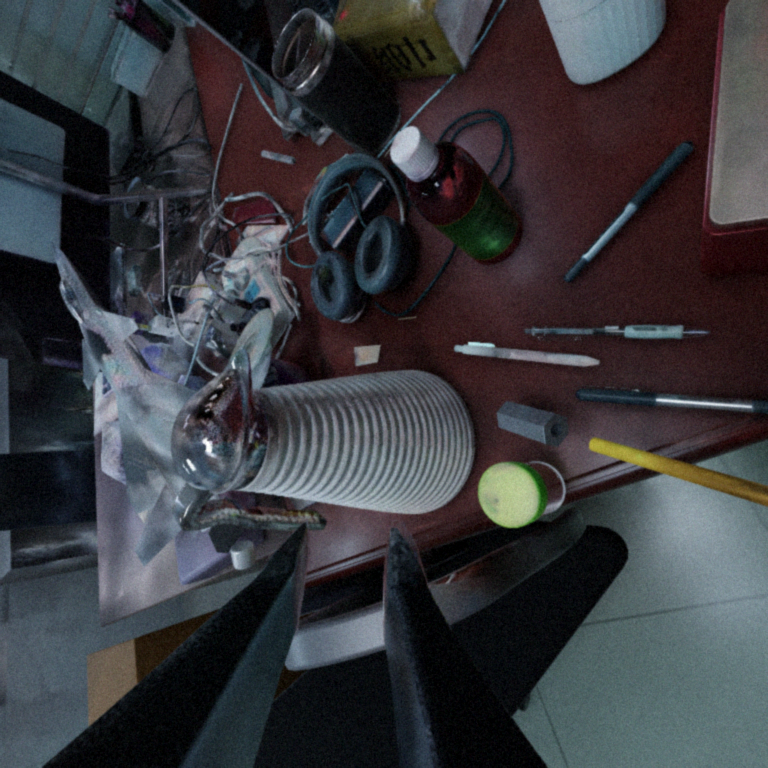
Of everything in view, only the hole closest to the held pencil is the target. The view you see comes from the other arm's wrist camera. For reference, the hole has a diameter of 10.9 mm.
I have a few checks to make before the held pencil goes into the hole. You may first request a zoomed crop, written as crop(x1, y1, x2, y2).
crop(510, 350, 660, 500)
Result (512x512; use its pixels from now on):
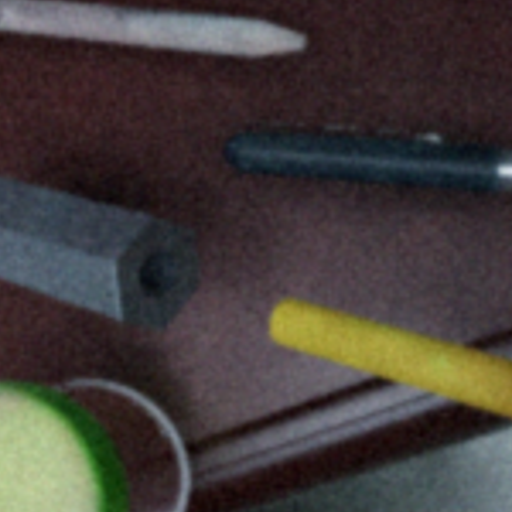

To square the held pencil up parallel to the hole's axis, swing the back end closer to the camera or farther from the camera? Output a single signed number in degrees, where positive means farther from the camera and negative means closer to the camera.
-1
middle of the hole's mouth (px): (158, 274)
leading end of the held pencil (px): (286, 321)
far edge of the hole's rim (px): (175, 279)
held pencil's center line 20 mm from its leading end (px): (385, 350)
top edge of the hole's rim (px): (165, 250)
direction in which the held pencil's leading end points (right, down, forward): [-0.42, -0.13, 0.90]
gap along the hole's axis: 32.2 mm
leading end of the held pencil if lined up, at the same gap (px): (288, 313)
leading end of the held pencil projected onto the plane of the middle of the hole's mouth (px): (156, 280)
